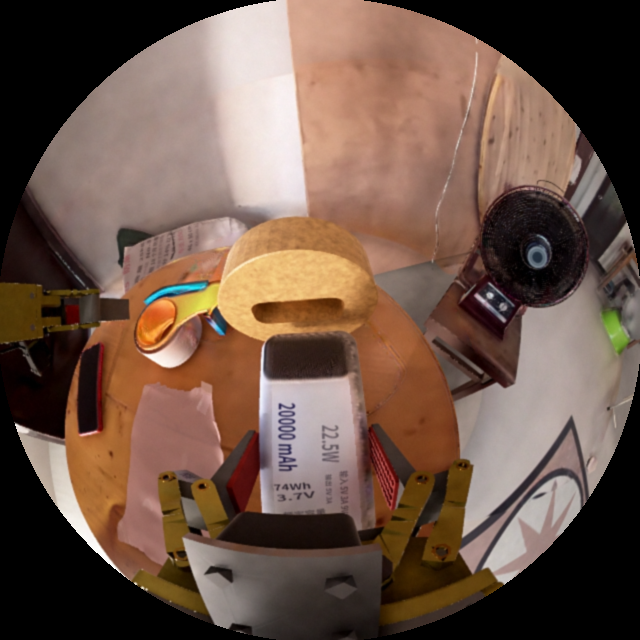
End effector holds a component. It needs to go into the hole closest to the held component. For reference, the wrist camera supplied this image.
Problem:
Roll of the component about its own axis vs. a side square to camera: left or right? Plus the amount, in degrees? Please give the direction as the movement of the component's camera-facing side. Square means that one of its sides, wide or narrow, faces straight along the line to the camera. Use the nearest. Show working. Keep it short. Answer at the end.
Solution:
Across its leading end, its midline runs from (272, 339) to (345, 335)
Square to the camera, that would run from (272, 338) to (345, 335)
So it's rolled about 2° left
=> 2° left

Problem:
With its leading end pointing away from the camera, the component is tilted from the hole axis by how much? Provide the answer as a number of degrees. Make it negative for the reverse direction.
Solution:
1

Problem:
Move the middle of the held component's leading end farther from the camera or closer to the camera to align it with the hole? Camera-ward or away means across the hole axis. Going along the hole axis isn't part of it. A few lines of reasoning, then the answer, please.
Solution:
Leading end at (309, 337), hole at (297, 311)
Gap along the axis ≈ 17.6 mm
Pushed straight in, it lands at (308, 318)
Its miss has a component of 6.8 px farther from the camera
Scale that way ≈ 0.67 px/mm
Offset = 6.8 / 0.67 = 10.1 mm
=> Closer

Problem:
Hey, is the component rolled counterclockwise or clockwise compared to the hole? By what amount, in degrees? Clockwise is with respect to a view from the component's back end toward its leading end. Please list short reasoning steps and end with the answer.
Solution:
Across its leading end, its midline runs from (272, 339) to (345, 335)
Matched to the hole, that would run from (272, 339) to (345, 335)
So it's rolled about 0°
=> 0°
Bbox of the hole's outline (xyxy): [251, 297, 344, 323]
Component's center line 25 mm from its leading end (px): (310, 367)
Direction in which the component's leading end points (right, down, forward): [-0.06, -0.85, 0.52]
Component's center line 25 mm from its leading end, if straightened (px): (310, 367)
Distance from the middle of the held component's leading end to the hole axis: 13.0 mm
